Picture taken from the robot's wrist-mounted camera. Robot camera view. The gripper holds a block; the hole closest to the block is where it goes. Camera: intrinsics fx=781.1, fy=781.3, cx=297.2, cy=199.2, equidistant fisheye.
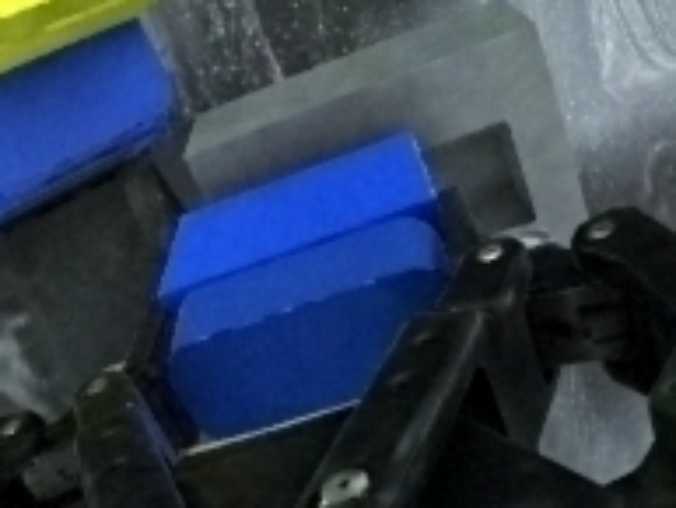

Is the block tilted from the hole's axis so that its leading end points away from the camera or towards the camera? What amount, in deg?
away, 1°

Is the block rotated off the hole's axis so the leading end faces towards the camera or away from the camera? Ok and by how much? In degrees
away, 1°

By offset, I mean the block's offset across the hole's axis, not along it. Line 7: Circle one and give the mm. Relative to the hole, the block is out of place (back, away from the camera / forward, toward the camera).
Forward, toward the camera, 6.7 mm

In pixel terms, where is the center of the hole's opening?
x=412, y=213

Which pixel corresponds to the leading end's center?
x=314, y=226

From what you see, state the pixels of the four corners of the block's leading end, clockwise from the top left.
x=178, y=216, x=410, y=130, x=448, y=234, x=228, y=311

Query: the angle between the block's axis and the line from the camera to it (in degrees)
27°

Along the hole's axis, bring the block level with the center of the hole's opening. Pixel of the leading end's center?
x=313, y=211
